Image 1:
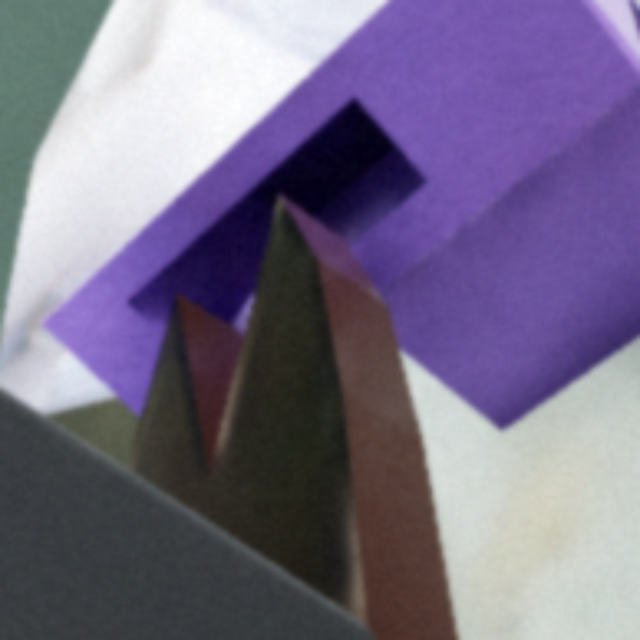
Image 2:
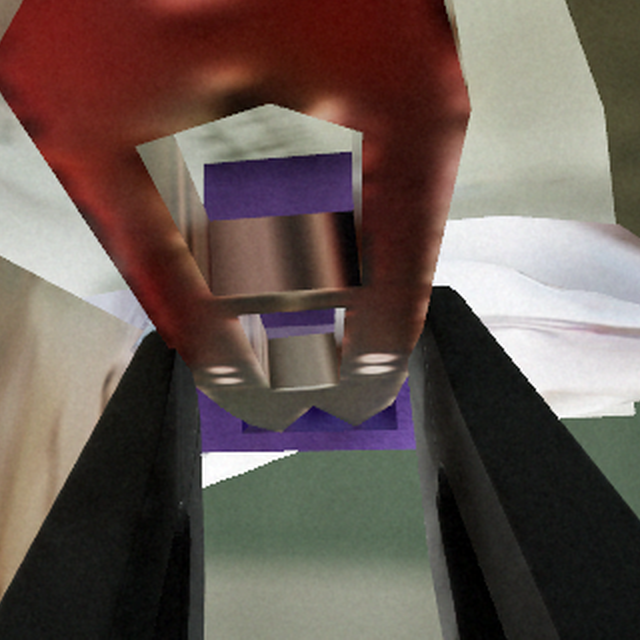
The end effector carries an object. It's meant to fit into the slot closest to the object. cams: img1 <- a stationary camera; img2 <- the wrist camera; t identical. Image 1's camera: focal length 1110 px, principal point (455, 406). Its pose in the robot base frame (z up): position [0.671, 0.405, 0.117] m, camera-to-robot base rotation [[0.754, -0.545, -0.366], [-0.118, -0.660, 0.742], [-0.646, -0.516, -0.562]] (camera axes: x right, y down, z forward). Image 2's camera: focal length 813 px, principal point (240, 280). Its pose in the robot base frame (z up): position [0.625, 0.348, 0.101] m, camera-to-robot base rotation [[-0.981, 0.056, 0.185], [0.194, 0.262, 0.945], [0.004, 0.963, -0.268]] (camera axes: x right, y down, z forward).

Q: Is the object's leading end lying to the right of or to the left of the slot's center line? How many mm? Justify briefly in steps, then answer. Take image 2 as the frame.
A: Leading end at (315, 410), slot at (317, 407)
Gap along the axis ≈ 3.5 mm
Pushed straight in, it lands at (317, 405)
Its miss has a component of 0.2 px right
Scale that way ≈ 6.53 px/mm
Offset = 0.2 / 6.53 = 0.0 mm
Answer: 0.0 mm
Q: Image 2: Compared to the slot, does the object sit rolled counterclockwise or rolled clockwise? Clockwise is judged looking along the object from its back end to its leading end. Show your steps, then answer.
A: Across its leading end, its midline runs from (275, 413) to (355, 407)
Matched to the slot, that would run from (275, 412) to (355, 409)
So it's rolled about 3° counterclockwise
Answer: counterclockwise
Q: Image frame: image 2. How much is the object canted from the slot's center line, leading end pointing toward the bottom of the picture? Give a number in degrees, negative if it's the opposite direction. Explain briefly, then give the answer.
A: Leading end at (315, 410)
50 mm back along its center line: (296, 318)
If it were straight, that would be at (263, 531)
The difference has a component of 205.4 px toward the top of the picture
At about 10.99 px/mm, that's 205.4 / 10.99 = 18.7 mm
Its back end leans asin(18.7 / 50) = 22° that way, so its leading end points toward the bottom of the picture
Answer: 22
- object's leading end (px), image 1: (260, 263)
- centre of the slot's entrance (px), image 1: (271, 244)
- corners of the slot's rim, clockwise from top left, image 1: (126, 302), (354, 96), (428, 181), (198, 372)
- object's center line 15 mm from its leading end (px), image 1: (255, 421)
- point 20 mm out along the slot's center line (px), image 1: (186, 361)
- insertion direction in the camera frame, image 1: [0.09, -0.46, 0.88]
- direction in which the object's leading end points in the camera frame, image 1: [-0.10, -0.73, 0.68]
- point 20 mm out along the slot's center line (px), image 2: (303, 439)
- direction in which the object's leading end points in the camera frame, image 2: [0.12, 0.32, 0.94]
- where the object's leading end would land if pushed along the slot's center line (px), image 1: (272, 246)
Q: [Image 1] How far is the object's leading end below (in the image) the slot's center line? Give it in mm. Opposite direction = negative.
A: 0.2
